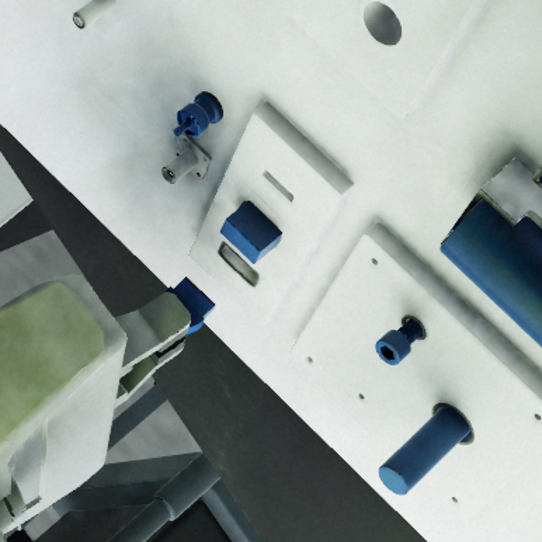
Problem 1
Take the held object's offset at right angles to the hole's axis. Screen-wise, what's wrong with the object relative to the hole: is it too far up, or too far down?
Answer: It's too far up on the screen.

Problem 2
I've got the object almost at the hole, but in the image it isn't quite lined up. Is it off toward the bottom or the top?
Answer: top

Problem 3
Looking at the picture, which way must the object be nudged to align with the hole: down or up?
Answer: Down

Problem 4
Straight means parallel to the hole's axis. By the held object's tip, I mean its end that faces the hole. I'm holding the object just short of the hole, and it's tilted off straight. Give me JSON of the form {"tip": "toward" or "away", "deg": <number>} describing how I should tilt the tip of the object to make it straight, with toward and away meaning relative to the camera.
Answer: {"tip": "away", "deg": 11}

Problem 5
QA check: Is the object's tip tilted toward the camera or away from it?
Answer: The tip is tilted 11° toward the camera.

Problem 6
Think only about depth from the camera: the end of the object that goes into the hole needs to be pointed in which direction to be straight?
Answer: Away from the camera

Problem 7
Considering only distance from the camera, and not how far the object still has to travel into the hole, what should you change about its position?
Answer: Move it closer to the camera

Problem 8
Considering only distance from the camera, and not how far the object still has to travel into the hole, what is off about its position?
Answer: It is too far from the camera

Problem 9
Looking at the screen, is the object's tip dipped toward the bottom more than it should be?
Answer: No

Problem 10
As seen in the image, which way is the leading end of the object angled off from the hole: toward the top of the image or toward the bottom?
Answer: top
